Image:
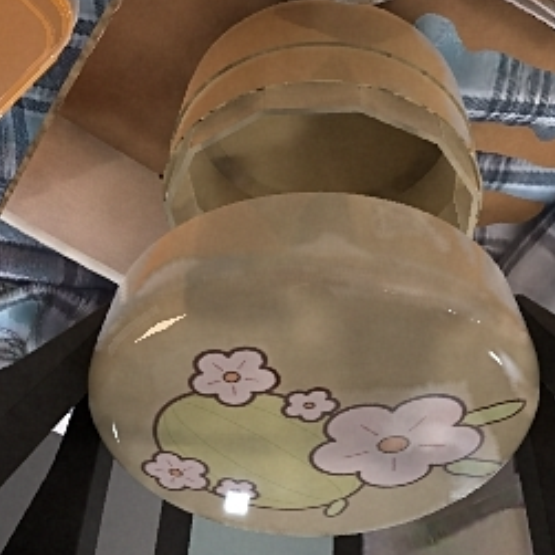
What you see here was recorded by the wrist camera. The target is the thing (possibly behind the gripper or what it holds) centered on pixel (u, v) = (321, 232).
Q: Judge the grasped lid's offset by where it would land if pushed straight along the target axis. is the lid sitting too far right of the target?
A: no
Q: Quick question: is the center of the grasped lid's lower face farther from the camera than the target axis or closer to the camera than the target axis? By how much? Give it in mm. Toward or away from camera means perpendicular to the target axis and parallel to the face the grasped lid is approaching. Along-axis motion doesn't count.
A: Farther, 0.7 mm
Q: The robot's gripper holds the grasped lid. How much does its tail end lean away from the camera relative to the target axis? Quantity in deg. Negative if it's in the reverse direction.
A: -14
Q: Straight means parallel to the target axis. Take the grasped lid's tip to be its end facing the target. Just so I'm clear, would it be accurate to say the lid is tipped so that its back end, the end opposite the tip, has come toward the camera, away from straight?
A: Yes
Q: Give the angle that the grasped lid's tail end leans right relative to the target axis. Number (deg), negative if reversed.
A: 1
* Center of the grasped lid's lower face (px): (313,365)
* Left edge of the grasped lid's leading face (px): (113,355)
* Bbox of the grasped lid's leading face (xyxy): [109, 192, 517, 471]
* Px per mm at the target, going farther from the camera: 3.0
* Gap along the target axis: 32.2 mm
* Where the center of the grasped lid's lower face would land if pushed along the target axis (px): (316,234)
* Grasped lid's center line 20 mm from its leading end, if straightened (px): (310,467)
